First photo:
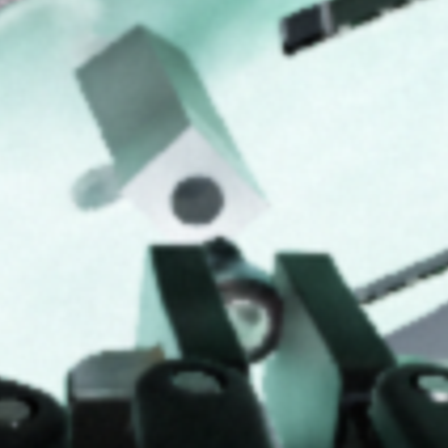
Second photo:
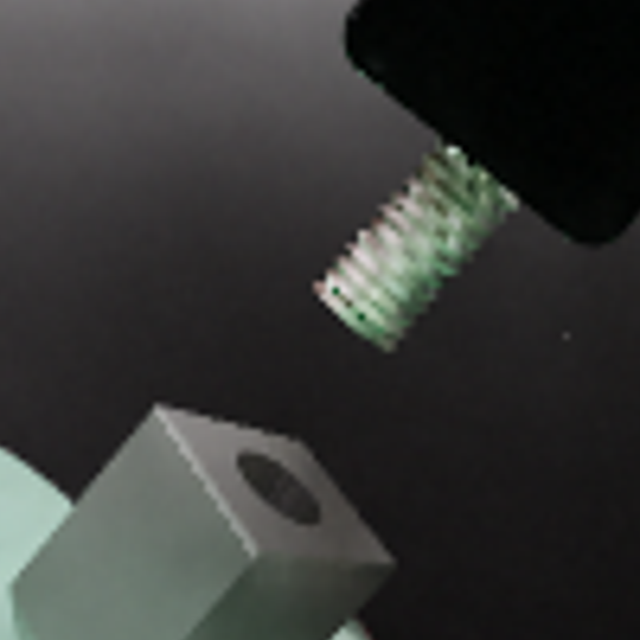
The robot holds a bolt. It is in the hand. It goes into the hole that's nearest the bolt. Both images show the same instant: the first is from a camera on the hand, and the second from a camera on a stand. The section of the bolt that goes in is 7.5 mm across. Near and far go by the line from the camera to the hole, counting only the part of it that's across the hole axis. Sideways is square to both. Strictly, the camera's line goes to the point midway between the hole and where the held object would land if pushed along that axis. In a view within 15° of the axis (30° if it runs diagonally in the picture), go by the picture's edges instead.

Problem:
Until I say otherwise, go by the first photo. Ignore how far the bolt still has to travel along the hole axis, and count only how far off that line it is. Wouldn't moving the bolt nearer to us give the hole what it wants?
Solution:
Yes
